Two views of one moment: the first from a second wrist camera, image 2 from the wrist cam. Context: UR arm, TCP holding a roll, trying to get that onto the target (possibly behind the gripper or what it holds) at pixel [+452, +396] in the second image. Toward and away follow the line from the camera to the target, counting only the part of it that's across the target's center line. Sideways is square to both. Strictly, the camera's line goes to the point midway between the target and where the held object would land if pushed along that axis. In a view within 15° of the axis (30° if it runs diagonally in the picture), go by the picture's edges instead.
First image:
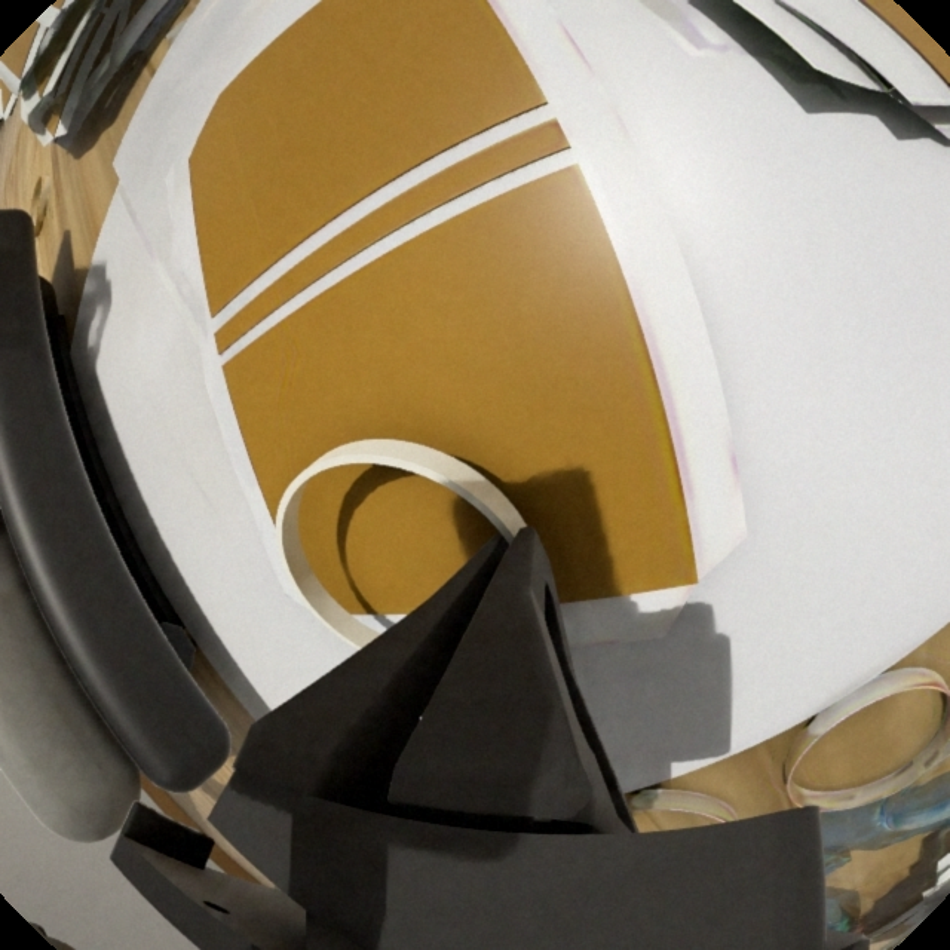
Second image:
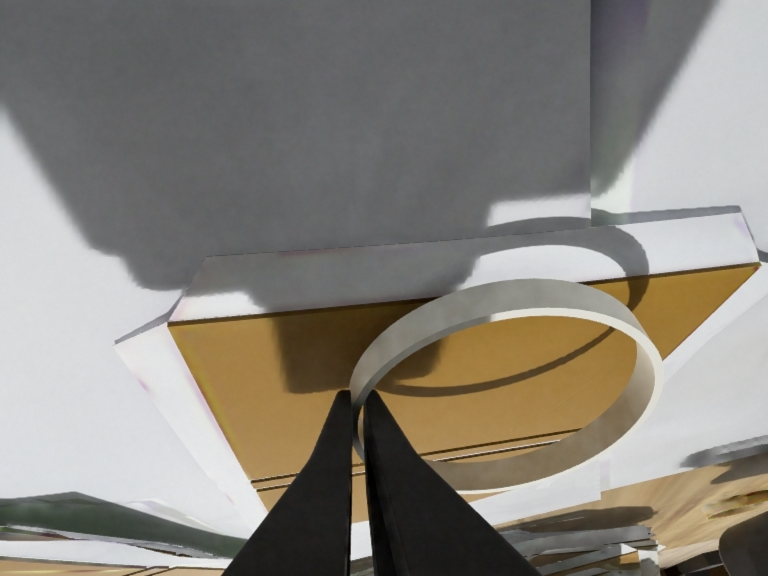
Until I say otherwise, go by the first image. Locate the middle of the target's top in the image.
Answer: [399, 449]
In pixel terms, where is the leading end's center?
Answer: [405, 564]
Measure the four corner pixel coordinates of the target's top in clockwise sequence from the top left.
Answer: [218, 365], [578, 160], [701, 586], [313, 616]
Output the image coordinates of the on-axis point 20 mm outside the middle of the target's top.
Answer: [360, 467]
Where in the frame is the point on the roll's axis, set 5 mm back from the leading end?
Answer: [399, 574]
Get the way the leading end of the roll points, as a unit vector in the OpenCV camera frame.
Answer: [0.24, -0.45, 0.86]
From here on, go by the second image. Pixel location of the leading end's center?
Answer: [495, 390]
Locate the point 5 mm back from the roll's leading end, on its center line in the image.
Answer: [499, 405]
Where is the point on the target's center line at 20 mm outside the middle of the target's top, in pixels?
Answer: [468, 454]
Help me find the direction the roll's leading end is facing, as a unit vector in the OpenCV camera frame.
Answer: [-0.08, -0.66, 0.75]
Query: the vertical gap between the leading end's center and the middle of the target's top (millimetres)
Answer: 13.5 mm
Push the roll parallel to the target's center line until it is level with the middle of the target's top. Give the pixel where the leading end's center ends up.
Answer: [481, 348]
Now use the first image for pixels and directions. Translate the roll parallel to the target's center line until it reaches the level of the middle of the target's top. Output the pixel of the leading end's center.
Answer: [427, 545]
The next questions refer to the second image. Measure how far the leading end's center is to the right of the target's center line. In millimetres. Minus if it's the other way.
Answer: +12.9
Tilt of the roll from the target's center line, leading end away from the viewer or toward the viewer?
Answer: Away
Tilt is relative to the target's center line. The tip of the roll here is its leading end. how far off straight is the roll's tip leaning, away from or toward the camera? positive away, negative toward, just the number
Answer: +13°
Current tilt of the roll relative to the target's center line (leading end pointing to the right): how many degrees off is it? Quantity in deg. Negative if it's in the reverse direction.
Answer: +1
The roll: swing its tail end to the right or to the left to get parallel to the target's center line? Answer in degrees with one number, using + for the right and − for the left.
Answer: +1
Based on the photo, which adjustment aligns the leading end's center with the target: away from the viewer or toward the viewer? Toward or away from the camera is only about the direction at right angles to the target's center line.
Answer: Away
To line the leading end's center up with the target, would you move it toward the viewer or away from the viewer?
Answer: Away
